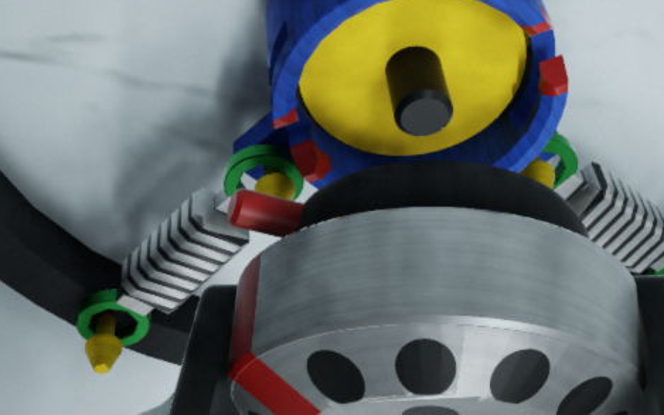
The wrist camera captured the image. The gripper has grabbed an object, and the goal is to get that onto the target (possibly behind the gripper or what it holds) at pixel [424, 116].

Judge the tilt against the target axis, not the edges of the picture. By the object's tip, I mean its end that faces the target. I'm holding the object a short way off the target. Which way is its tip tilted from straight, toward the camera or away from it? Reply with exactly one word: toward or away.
toward
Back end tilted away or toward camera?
away
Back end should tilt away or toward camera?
toward
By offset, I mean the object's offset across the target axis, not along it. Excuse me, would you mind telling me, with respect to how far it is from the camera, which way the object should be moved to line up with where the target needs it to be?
Farther from the camera
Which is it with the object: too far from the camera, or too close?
Too close to the camera, 9 mm.
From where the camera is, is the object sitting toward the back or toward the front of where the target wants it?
front
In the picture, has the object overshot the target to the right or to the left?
It has overshot to the left.
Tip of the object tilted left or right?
Right
